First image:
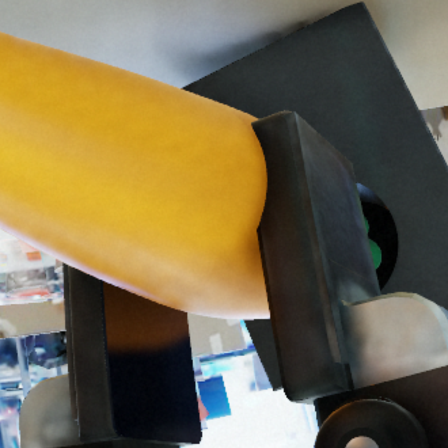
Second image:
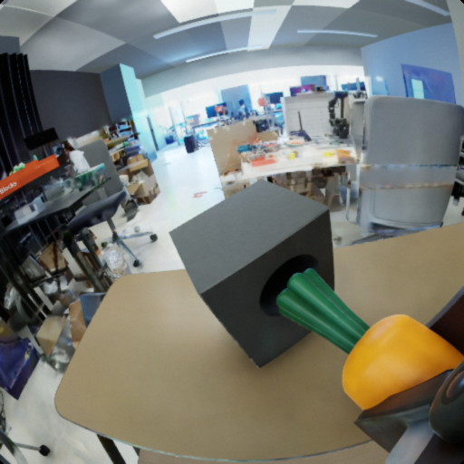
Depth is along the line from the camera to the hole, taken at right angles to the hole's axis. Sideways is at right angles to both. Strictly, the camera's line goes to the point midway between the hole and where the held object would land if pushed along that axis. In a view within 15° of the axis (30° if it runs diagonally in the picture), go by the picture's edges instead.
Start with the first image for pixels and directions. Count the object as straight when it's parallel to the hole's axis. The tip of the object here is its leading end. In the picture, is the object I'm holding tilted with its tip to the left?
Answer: No
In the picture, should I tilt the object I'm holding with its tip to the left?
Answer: Yes
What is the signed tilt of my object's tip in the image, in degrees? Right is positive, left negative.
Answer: 7°
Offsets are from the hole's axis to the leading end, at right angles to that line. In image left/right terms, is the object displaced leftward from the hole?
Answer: No
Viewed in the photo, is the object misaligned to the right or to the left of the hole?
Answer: Right
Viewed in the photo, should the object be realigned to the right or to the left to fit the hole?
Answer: Left
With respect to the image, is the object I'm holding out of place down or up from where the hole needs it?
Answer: down
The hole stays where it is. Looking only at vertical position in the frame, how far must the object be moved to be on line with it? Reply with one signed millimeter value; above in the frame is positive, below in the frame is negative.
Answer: +2.5 mm
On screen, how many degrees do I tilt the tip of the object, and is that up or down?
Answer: 2°, up
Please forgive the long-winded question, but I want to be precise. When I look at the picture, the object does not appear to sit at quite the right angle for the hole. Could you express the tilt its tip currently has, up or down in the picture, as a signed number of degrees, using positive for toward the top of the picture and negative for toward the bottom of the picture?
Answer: -2°
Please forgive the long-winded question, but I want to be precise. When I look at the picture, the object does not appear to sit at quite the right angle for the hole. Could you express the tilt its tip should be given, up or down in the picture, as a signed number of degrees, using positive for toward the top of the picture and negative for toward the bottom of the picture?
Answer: +2°
